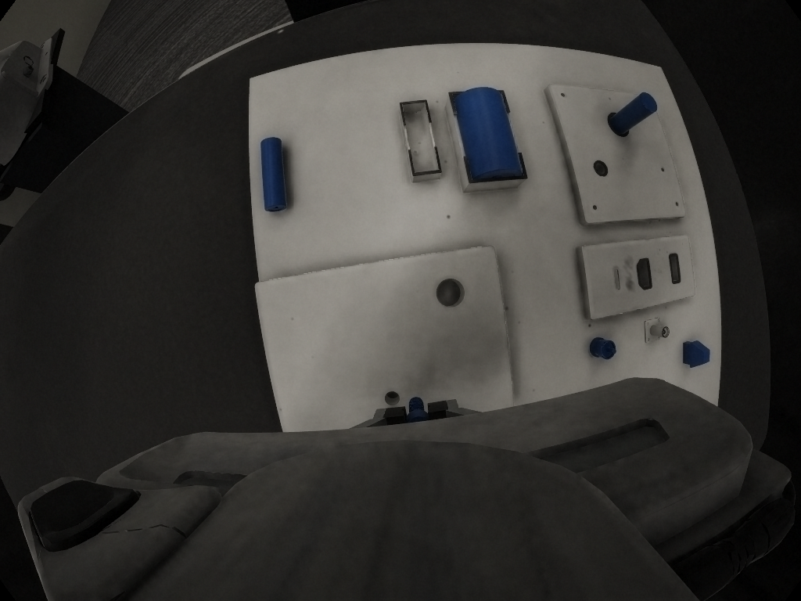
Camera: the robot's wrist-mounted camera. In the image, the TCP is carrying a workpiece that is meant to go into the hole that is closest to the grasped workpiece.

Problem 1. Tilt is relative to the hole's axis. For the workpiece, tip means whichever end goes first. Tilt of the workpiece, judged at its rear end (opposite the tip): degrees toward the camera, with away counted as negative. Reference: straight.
-6°

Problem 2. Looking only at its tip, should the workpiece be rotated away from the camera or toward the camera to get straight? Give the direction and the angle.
Away from the camera, 6°

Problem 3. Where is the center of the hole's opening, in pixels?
(392, 398)

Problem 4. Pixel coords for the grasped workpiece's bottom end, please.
(416, 403)

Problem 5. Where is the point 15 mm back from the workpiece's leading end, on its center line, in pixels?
(417, 415)

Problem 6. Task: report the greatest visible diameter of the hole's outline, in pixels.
15

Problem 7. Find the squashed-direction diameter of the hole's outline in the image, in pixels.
14

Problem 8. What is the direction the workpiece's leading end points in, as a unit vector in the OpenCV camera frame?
[-0.01, -0.13, 0.99]

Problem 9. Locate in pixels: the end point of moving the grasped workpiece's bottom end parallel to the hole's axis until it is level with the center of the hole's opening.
(415, 395)
